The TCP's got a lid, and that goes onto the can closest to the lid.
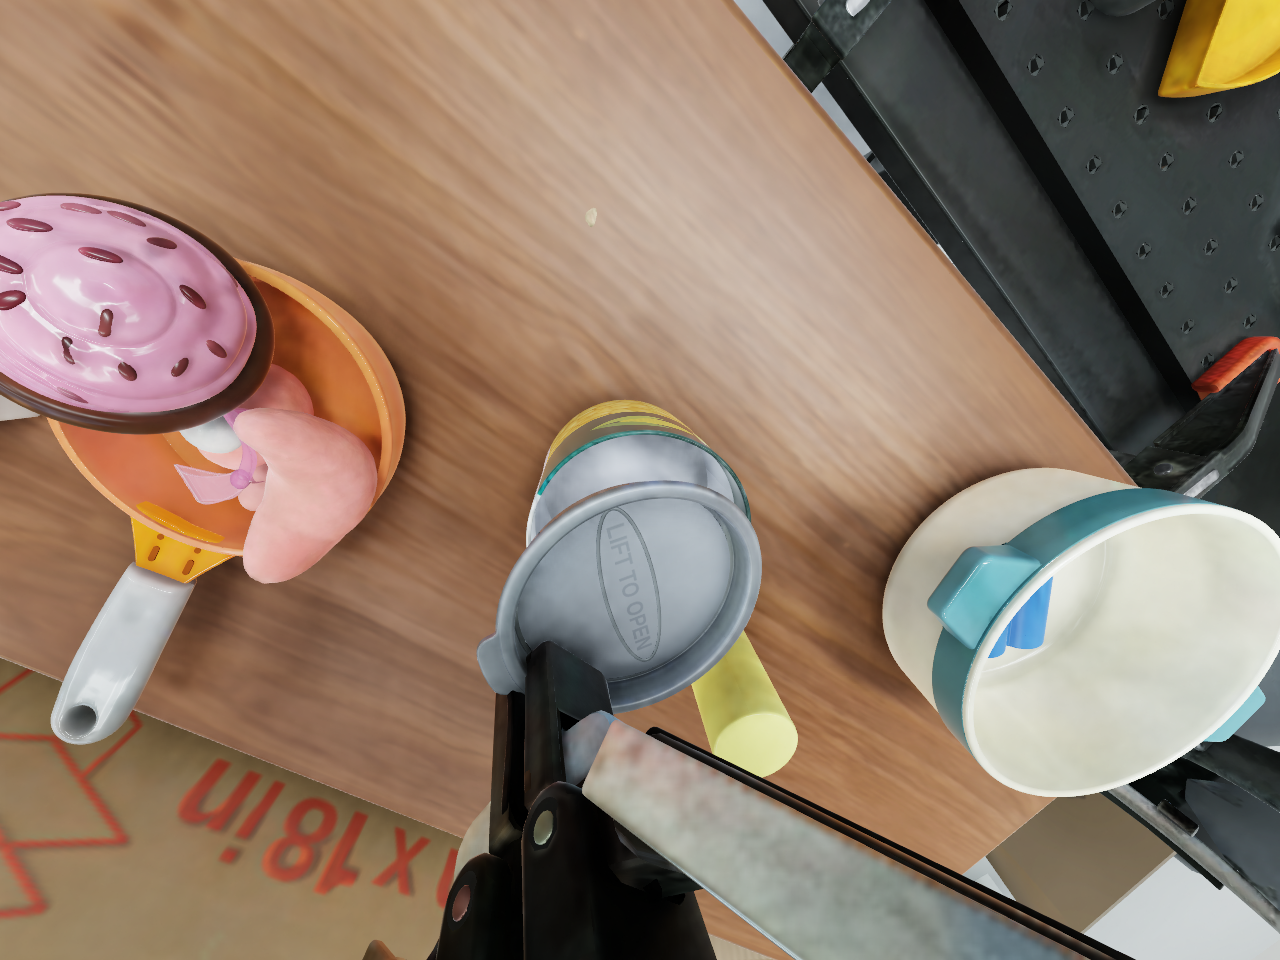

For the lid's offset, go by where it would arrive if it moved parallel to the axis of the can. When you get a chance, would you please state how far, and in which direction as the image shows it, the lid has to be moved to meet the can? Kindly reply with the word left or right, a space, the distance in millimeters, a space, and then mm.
right 5.8 mm
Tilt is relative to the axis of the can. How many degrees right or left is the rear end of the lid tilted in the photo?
10.9° right.
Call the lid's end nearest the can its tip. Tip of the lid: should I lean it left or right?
Right.
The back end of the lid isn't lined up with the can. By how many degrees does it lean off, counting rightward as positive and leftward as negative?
+10.9°
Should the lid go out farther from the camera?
No
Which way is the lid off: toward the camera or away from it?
Away from the camera, 4.2 mm.
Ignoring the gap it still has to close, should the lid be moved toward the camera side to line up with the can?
Yes
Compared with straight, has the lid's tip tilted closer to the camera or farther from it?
Closer to the camera.
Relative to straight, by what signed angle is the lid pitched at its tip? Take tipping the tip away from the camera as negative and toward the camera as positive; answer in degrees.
+7.5°
